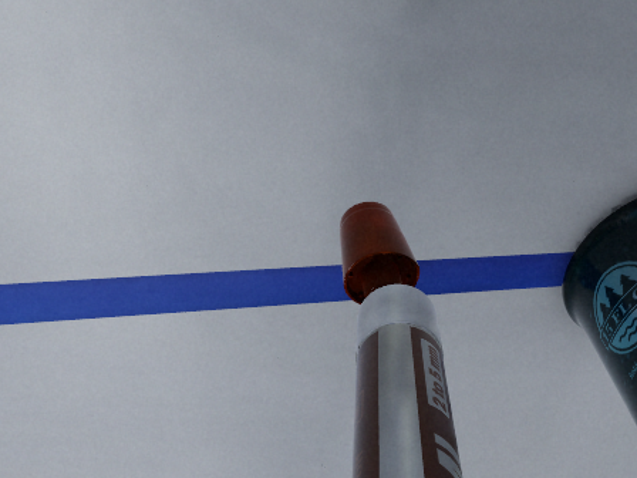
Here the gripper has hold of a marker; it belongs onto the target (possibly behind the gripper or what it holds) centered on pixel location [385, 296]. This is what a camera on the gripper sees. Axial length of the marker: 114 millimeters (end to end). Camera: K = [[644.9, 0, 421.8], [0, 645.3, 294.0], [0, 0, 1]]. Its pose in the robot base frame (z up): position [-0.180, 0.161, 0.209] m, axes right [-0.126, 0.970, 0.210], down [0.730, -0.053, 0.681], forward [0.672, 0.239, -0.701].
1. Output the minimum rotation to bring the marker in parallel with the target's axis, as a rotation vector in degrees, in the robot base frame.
[-10, 15, 0]

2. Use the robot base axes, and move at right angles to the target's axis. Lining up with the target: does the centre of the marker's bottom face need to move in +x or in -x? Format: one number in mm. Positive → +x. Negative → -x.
+2.1

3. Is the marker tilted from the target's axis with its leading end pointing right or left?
Right

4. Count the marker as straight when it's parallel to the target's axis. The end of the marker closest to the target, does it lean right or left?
It leans right.

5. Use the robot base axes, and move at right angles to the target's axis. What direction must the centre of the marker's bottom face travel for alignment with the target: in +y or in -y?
-y

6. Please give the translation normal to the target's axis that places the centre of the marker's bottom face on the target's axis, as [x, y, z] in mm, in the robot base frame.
[2.1, -0.9, 0.0]

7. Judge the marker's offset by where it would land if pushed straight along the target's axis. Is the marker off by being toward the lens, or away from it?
Toward the lens, 1.7 mm.

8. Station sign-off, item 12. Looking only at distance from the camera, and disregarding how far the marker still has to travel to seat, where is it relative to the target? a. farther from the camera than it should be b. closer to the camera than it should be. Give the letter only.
b

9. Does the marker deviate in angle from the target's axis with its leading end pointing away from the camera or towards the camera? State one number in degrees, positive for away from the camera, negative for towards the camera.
+17

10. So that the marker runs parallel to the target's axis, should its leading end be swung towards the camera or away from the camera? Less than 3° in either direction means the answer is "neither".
Towards
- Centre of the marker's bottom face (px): (397, 318)
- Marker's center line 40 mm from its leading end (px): (404, 437)
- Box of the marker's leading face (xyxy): [357, 283, 436, 351]
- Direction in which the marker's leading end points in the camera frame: [-0.07, -0.47, 0.88]

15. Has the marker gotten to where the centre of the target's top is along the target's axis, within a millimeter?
No
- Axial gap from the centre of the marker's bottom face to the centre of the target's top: 9.6 mm
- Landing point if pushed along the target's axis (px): (389, 289)
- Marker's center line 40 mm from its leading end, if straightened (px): (437, 475)
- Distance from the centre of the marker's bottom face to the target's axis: 2.2 mm
